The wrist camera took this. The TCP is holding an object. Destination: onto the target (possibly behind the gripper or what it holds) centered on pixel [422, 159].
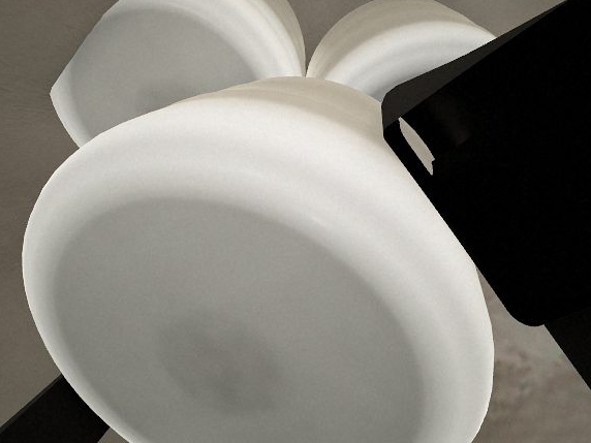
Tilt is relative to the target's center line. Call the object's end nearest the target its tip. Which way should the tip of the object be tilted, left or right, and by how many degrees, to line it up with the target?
Left, 8 degrees
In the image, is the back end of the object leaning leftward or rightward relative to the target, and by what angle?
Leftward, 8°
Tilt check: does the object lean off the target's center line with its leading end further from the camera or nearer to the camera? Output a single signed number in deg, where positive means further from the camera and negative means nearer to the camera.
17
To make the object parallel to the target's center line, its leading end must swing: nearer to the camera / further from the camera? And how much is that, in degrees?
nearer, 17°
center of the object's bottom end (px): (296, 227)
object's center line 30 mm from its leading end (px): (227, 359)
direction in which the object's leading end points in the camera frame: [0.24, -0.39, 0.89]
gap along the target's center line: 18.8 mm
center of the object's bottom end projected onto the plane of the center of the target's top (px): (298, 171)
